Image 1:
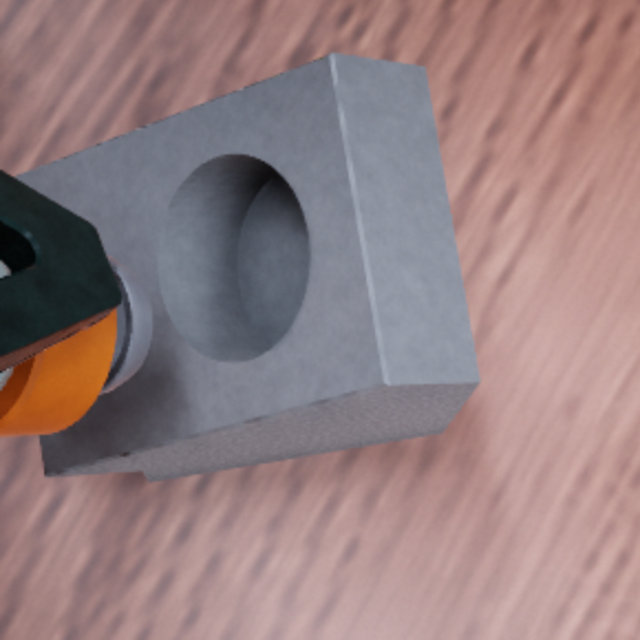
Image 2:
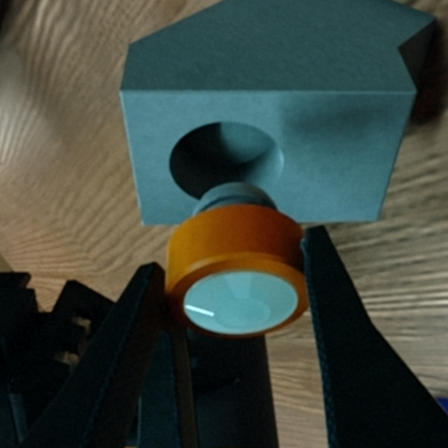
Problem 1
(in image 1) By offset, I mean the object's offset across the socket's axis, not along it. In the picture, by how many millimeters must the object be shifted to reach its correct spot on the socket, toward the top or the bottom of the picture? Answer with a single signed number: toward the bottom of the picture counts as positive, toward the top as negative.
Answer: -10 mm
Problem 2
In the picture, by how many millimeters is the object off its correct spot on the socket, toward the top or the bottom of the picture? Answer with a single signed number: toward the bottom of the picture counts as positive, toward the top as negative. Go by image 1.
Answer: +10 mm
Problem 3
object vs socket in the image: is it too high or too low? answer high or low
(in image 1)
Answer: low
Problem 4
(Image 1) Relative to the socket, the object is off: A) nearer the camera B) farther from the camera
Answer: A
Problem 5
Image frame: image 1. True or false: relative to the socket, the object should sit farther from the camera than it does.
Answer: True
